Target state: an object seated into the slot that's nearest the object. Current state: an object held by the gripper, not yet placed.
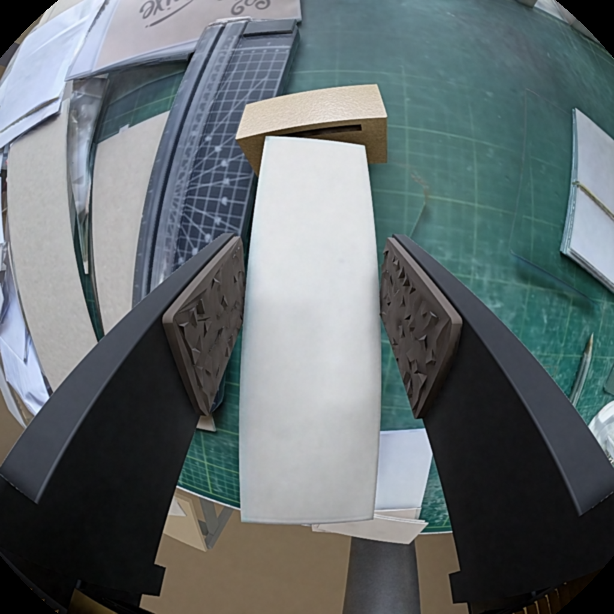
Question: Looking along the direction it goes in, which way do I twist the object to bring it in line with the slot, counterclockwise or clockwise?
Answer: Twist it 17° counterclockwise.

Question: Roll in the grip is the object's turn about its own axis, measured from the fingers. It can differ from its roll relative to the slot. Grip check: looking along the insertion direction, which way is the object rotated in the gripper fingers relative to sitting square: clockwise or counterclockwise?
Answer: Clockwise

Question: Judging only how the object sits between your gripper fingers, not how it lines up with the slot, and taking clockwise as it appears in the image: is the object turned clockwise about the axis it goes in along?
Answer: Yes

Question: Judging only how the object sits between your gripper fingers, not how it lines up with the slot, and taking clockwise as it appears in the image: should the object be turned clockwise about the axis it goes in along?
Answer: No

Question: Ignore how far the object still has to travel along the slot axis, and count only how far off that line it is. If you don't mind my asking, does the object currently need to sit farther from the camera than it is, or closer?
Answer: farther

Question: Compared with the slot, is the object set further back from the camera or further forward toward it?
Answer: Further forward

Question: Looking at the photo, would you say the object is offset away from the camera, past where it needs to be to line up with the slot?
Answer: No
